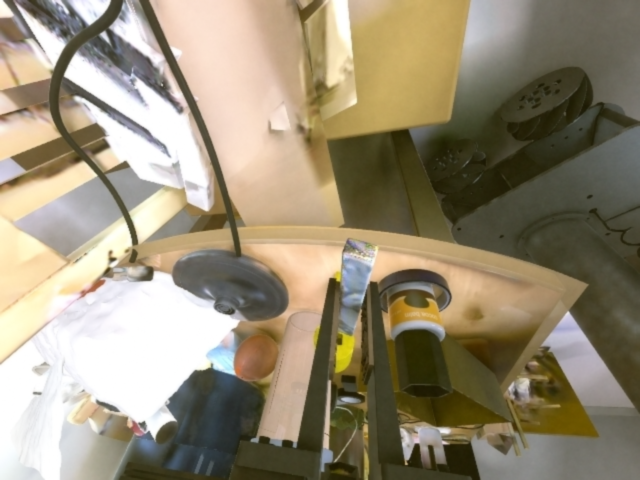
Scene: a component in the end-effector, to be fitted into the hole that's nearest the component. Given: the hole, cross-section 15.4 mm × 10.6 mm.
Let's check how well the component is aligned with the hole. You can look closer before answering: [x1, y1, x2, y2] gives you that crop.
[290, 270, 390, 370]
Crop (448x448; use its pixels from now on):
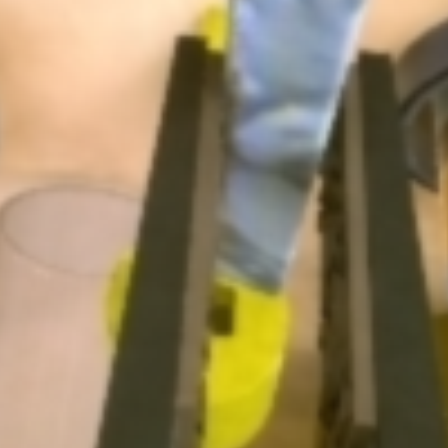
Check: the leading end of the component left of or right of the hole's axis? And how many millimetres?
right, 9.0 mm
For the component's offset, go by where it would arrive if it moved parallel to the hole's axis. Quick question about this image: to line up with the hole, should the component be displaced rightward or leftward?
It should be displaced leftward.
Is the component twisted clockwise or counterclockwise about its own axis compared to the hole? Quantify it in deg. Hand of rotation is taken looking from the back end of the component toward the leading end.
clockwise, 15°
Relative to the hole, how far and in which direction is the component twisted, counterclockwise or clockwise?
It's twisted 15° clockwise.
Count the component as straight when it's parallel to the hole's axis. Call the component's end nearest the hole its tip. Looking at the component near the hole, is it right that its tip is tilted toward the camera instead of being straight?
No
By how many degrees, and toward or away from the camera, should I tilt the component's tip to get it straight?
10 degrees, toward the camera.
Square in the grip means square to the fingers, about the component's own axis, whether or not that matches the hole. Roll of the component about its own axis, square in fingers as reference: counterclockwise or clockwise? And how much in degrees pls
clockwise, 15°
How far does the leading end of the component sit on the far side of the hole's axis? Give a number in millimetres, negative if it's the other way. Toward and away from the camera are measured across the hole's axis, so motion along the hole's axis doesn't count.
-3.2
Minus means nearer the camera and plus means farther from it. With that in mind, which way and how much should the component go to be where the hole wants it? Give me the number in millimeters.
+3.2 mm
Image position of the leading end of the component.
[250, 263]
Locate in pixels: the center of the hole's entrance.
[197, 307]
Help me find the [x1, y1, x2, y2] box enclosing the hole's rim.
[157, 277, 236, 337]
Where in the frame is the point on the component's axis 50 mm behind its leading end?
[268, 165]
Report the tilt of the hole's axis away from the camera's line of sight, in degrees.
24°
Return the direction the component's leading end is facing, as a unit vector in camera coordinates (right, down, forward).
[0.04, 0.58, 0.81]
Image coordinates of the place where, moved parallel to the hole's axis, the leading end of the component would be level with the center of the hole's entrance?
[240, 330]
